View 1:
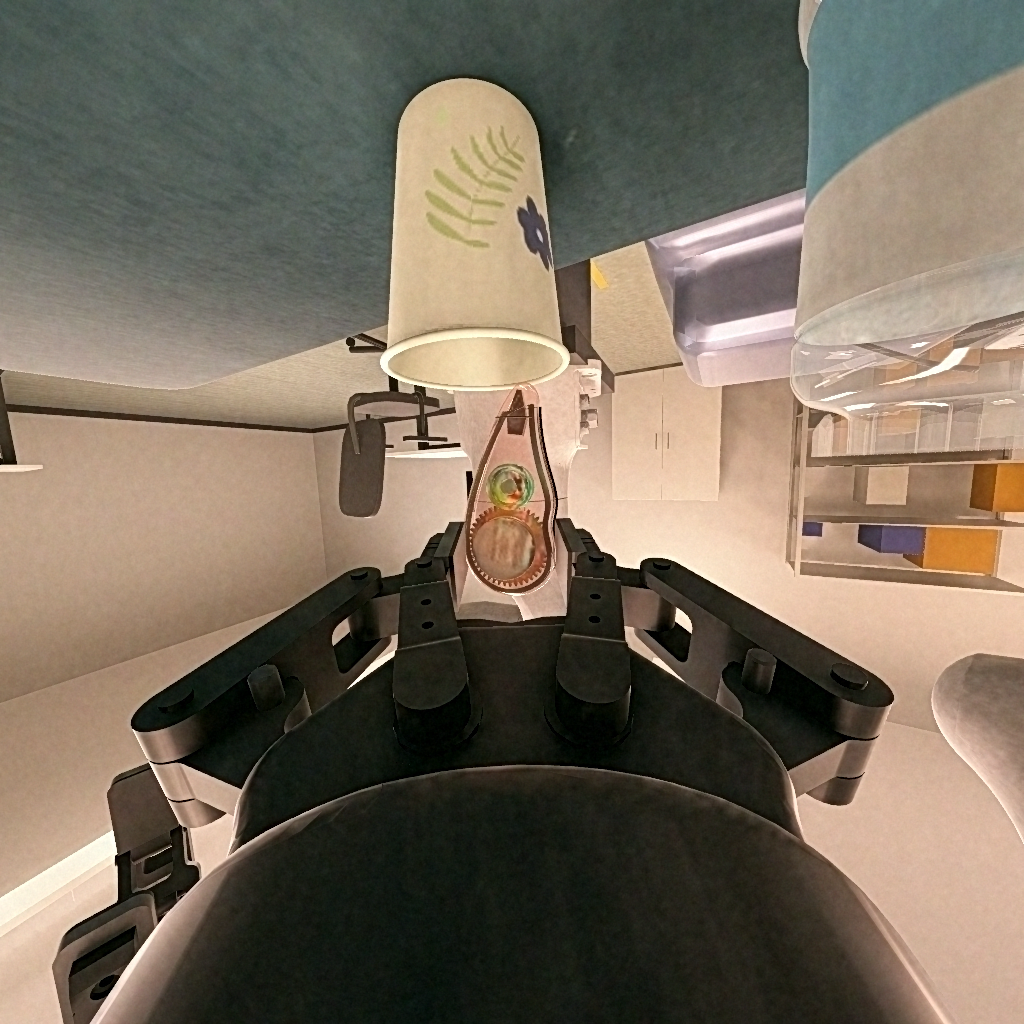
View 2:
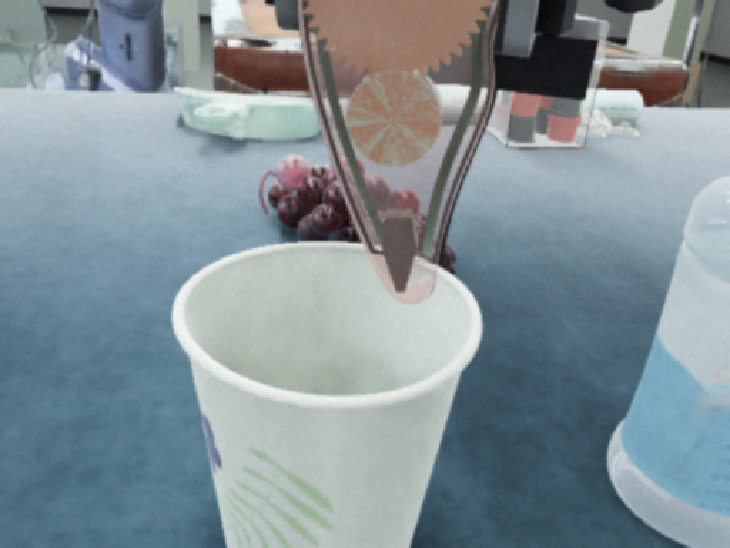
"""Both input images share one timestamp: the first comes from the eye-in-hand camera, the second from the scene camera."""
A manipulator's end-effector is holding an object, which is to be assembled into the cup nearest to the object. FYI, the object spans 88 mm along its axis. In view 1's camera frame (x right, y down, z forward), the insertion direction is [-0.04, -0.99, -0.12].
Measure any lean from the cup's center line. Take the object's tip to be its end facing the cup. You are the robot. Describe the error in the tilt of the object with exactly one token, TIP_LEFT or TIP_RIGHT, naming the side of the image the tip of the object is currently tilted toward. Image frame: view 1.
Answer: TIP_RIGHT
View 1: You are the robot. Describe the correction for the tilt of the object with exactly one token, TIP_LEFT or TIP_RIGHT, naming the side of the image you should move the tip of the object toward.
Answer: TIP_LEFT
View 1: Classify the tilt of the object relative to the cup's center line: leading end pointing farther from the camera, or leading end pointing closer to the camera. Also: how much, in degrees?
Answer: 1° closer
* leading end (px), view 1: (525, 384)
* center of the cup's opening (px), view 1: (480, 370)
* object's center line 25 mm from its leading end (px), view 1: (521, 446)
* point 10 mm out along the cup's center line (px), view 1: (481, 395)
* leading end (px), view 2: (411, 295)
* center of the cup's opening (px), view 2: (335, 303)
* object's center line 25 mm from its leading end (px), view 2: (412, 194)
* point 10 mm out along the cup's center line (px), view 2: (337, 267)
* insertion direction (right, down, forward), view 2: [-0.08, 0.89, 0.45]
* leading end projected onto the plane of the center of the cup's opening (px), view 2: (408, 318)
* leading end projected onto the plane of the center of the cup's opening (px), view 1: (525, 368)
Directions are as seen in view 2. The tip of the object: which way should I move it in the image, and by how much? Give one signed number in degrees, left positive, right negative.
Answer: 6°
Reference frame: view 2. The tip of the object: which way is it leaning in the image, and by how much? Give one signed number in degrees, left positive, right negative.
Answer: -6°
